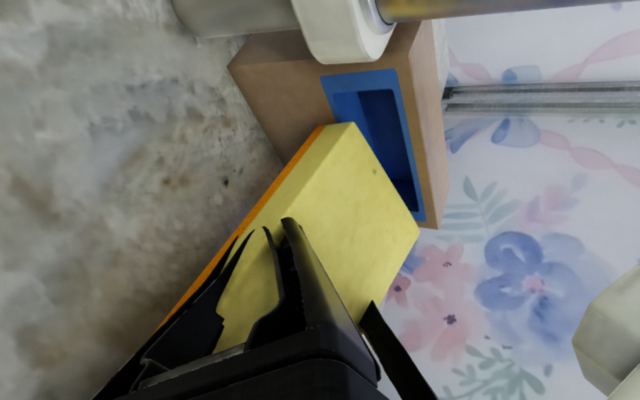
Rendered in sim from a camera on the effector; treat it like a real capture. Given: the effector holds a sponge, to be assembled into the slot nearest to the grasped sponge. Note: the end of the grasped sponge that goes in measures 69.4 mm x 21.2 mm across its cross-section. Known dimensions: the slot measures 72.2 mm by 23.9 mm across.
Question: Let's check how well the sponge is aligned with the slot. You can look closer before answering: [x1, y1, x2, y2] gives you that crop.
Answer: [250, 30, 590, 370]
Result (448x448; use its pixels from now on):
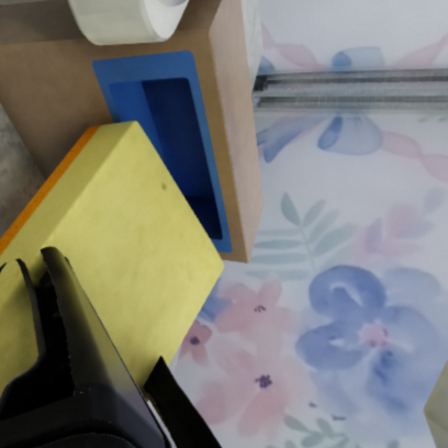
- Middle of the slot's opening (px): (172, 170)
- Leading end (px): (163, 198)
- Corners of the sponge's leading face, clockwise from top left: (89, 121), (138, 119), (228, 264), (181, 254)
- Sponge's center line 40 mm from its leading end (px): (99, 295)
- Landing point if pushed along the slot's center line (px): (167, 187)
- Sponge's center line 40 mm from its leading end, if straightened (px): (123, 302)
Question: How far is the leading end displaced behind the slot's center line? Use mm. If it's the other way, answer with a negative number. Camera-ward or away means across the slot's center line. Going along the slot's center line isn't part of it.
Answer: 9.5
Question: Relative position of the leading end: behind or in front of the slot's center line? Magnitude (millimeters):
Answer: Behind, 9.5 mm
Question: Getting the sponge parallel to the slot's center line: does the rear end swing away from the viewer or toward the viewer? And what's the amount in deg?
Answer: Toward, 7 degrees
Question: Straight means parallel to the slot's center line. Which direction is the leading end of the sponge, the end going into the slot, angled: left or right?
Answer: right
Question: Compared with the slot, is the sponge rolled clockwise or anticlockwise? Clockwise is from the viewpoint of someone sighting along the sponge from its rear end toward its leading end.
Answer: Anticlockwise
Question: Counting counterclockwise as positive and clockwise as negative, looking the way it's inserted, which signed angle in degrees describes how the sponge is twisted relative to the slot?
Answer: 14°
